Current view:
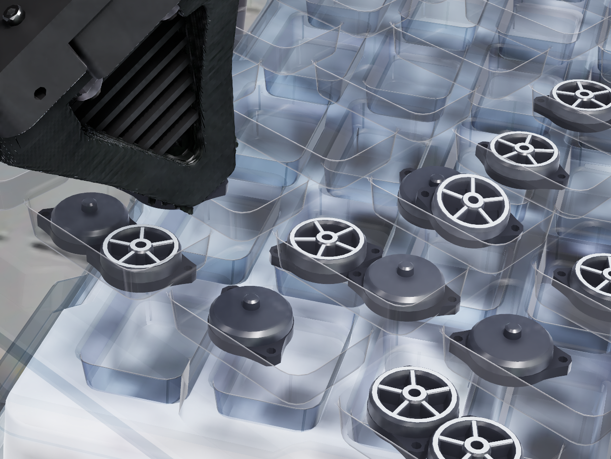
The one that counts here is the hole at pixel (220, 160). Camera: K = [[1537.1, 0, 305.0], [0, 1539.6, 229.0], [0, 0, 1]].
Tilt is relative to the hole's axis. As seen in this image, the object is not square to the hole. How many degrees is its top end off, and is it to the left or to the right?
2 degrees, to the right
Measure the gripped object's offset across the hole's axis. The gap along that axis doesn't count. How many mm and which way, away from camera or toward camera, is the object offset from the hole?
17 mm toward the camera.
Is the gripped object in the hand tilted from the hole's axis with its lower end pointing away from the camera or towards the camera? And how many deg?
towards, 1 deg
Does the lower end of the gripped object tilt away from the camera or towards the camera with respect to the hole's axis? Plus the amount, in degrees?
towards, 1 deg
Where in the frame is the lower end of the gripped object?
[170, 187]
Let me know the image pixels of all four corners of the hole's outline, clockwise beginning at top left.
[123, 146], [200, 109], [319, 173], [241, 216]
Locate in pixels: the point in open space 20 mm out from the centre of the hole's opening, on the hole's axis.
[220, 89]
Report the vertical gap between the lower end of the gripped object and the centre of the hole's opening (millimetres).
3 mm
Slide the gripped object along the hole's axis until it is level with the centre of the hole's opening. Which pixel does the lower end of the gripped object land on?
[171, 198]
